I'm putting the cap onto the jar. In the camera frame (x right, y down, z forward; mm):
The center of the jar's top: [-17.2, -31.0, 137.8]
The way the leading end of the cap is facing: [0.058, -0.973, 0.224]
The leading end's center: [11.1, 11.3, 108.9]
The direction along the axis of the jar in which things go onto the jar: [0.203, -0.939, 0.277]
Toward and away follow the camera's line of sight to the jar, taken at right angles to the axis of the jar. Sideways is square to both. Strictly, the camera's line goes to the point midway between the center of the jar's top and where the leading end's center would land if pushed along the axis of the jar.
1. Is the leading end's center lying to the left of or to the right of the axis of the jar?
Right
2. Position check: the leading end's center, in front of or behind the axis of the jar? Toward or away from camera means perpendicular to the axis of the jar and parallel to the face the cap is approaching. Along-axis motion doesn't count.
In front
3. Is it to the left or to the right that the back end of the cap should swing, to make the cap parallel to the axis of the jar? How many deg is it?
Left, 8.7 deg
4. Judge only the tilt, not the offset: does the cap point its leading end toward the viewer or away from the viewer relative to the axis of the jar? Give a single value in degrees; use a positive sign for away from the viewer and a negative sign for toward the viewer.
-2.6
